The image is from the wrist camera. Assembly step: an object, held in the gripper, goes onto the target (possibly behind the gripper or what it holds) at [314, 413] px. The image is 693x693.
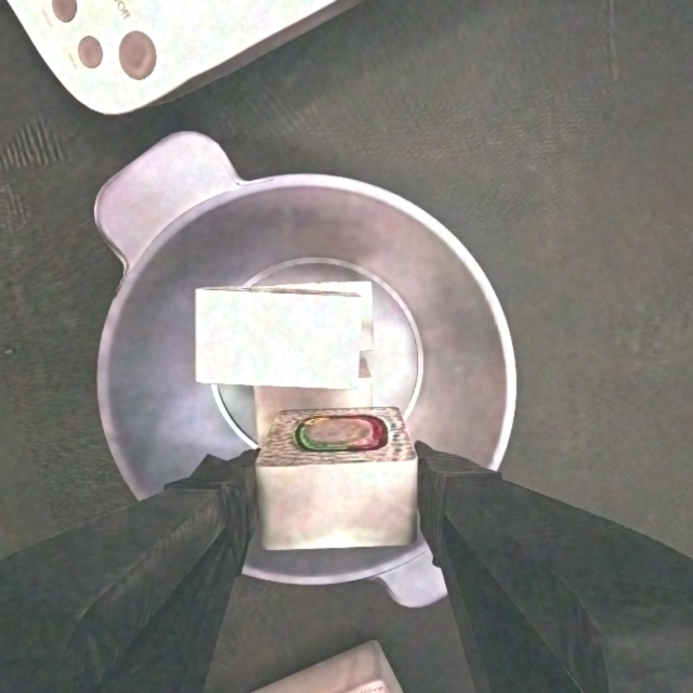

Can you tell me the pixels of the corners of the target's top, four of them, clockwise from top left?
(253, 383), (370, 376), (373, 442), (259, 450)
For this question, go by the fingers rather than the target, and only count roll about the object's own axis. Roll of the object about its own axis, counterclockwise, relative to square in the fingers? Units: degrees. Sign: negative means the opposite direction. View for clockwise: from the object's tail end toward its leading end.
+1
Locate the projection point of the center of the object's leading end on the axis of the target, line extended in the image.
(314, 415)
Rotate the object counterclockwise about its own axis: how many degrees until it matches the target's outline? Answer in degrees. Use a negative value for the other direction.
+1
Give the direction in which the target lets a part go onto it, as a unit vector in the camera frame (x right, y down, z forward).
[-0.04, -0.15, 0.99]
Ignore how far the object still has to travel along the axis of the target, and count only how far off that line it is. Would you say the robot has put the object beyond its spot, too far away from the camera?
Yes
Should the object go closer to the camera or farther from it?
Closer
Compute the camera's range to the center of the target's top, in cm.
14.2 cm
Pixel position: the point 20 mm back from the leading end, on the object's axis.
(339, 471)
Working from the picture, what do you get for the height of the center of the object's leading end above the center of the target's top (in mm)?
2.3
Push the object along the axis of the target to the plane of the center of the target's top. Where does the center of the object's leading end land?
(339, 437)
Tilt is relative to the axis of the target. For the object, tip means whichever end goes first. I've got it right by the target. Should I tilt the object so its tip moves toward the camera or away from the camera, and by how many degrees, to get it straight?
Tip away from the camera, 4°
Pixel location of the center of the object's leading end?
(339, 439)
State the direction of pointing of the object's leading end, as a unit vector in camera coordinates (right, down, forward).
[-0.01, -0.21, 0.98]
